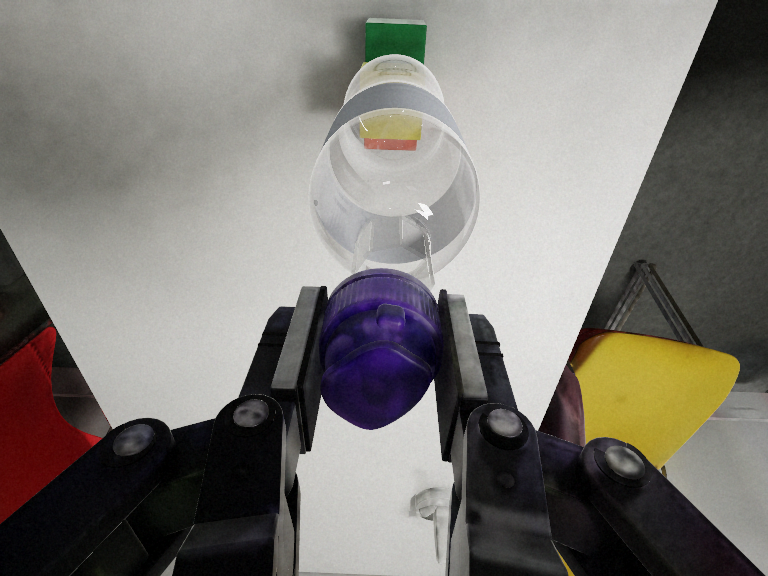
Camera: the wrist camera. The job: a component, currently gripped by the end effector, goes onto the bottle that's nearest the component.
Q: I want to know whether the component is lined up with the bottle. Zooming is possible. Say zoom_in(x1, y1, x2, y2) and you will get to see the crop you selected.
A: zoom_in(220, 160, 520, 460)
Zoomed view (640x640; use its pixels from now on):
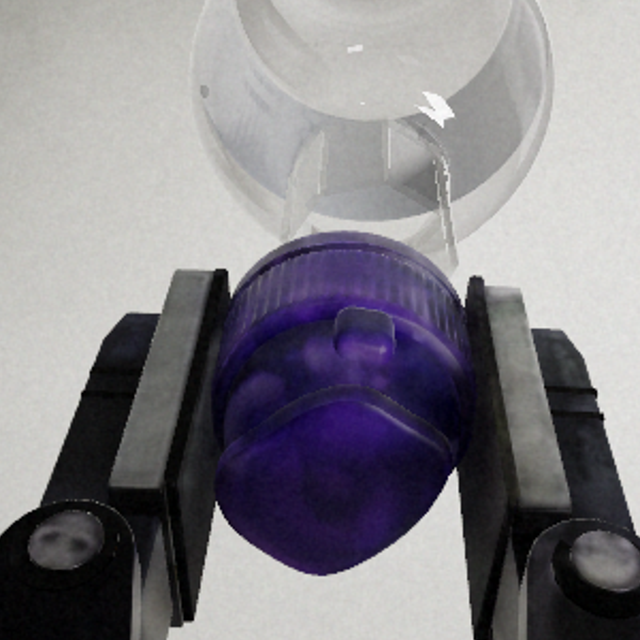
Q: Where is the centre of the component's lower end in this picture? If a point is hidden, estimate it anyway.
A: (345, 341)
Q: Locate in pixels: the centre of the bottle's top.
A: (369, 254)
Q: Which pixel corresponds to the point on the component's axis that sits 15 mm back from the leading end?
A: (342, 411)
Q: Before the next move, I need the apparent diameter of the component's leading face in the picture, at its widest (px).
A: 244
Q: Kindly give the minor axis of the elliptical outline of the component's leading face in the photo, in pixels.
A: 210
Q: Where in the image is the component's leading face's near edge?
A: (346, 228)
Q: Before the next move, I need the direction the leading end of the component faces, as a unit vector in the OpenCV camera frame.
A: [0.02, -0.48, 0.88]
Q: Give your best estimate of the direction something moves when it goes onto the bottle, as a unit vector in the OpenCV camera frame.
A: [0.02, -0.59, 0.81]
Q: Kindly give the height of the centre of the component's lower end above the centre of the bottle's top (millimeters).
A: 19.5
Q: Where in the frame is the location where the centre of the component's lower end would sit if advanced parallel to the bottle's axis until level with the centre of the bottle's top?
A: (348, 255)
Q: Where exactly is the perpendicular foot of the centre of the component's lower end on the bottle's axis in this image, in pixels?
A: (369, 340)
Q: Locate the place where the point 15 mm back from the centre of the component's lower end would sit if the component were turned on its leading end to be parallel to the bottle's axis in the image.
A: (342, 424)
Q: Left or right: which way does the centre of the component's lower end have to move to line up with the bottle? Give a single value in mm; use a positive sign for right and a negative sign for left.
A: 3.1
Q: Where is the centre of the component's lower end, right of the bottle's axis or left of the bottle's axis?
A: left
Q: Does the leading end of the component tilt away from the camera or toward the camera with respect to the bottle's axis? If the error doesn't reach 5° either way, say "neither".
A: away
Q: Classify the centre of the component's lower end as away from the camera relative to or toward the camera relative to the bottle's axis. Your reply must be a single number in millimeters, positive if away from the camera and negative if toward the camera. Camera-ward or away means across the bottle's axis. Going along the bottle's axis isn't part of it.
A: 0.3
